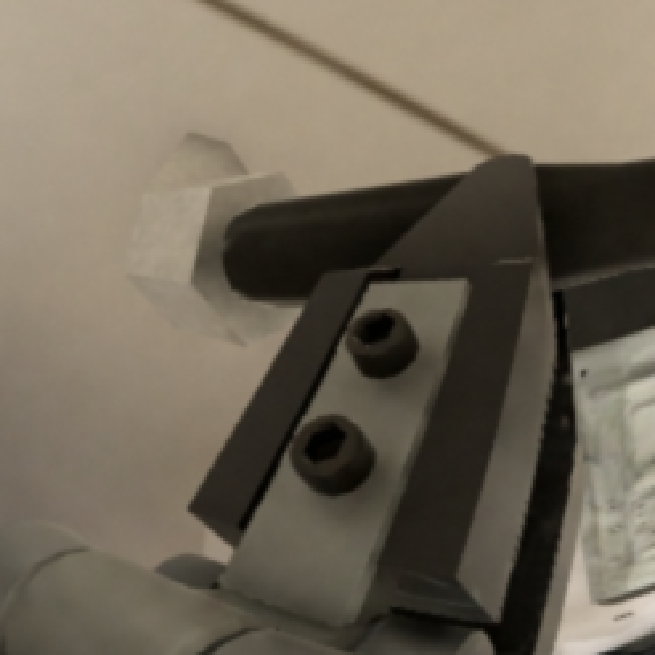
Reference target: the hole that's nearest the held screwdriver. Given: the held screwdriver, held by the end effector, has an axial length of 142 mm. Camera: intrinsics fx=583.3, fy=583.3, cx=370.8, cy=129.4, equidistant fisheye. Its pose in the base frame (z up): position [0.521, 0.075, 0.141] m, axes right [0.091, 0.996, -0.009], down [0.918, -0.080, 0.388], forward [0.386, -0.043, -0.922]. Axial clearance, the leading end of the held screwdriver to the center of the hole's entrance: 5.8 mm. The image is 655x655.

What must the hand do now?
Tilt the held screwdriver's rear end 5° down in the image and 14° towards the camera, pivoting on its leading end. Shift the held screwdriver 9.0 mm away from the camera. Then slide it straight in.

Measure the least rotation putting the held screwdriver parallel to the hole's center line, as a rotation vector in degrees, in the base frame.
[14, 2, 5]

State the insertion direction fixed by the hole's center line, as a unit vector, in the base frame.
[0.30, -0.79, -0.53]

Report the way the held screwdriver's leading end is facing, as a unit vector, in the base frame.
[0.24, -0.92, -0.32]

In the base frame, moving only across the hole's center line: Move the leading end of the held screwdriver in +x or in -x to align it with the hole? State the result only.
+x

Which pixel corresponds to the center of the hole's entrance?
(264, 256)

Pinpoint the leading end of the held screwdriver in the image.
(245, 256)

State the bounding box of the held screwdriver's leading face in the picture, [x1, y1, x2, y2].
[215, 211, 272, 302]

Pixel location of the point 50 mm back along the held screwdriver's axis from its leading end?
(529, 230)

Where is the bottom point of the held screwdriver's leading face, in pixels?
(247, 302)

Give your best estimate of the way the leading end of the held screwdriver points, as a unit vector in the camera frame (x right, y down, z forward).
[-0.89, 0.17, 0.42]

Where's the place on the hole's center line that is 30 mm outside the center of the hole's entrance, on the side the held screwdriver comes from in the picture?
(383, 259)

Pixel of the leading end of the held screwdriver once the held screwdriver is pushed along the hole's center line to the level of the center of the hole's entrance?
(227, 255)
